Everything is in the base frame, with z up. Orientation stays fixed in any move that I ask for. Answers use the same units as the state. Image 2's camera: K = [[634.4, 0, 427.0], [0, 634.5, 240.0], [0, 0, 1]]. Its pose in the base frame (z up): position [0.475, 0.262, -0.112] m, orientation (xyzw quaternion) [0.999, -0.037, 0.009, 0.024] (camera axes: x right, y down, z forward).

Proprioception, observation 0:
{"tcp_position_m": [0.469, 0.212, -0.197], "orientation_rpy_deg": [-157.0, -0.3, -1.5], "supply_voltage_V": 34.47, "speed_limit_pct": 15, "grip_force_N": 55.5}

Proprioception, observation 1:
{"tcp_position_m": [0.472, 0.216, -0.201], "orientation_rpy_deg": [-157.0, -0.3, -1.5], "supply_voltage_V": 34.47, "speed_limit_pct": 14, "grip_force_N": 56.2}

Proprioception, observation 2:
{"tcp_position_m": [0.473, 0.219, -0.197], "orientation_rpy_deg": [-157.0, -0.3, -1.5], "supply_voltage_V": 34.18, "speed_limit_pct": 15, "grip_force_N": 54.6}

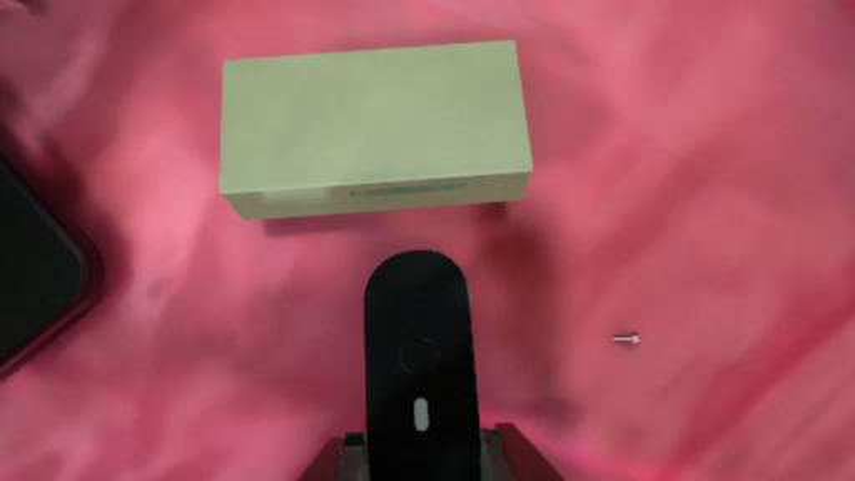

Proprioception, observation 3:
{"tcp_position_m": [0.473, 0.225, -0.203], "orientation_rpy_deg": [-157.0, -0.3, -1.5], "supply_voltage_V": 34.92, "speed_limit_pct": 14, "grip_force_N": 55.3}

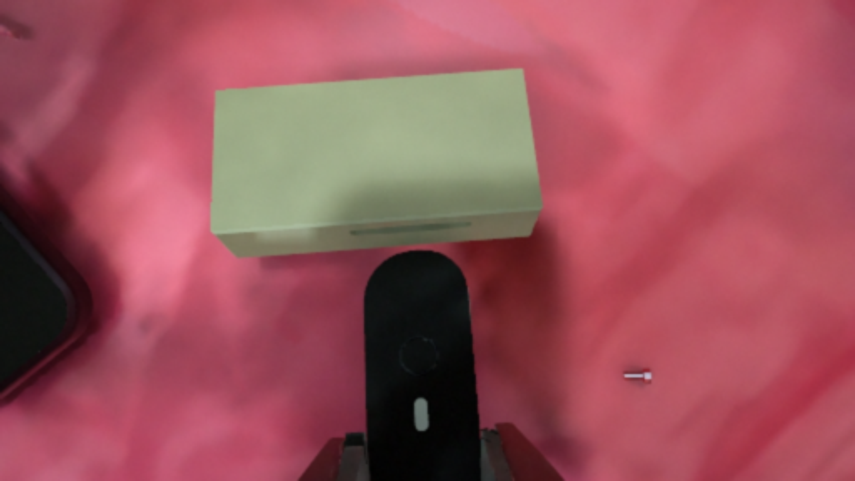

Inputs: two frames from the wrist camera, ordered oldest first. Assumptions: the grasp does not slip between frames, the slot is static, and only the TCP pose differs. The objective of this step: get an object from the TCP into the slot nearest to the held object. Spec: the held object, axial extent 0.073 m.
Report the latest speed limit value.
14%
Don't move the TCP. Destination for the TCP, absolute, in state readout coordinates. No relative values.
[0.473, 0.225, -0.203]
